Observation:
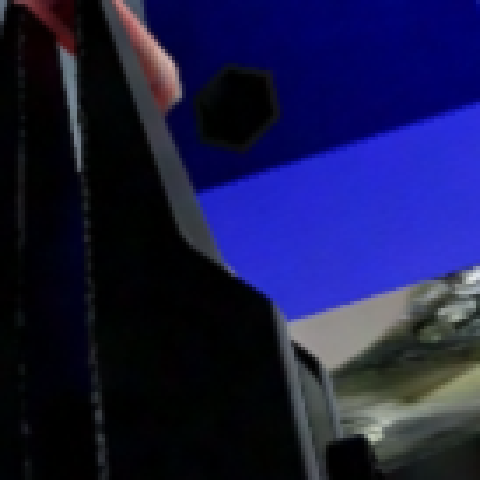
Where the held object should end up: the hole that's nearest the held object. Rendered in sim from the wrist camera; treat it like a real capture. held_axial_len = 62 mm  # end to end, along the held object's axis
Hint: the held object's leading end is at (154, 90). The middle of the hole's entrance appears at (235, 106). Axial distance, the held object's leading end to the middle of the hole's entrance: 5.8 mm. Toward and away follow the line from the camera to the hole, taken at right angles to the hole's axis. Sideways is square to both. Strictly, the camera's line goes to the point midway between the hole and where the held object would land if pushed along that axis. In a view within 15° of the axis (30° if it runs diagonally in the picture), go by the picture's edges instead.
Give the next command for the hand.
Tilt the held object's rear end 10 degrees away from the viewer, pivoting on its leading end. Shift the held object 5.9 mm to the right and 4.8 mm toward the viewer. Then push it straight in.

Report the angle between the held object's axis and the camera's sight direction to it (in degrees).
23

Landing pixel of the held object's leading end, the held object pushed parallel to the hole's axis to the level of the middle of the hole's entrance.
(172, 112)

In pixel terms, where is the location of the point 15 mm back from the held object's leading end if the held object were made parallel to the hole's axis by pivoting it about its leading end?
(102, 27)

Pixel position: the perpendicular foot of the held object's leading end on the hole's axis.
(219, 84)
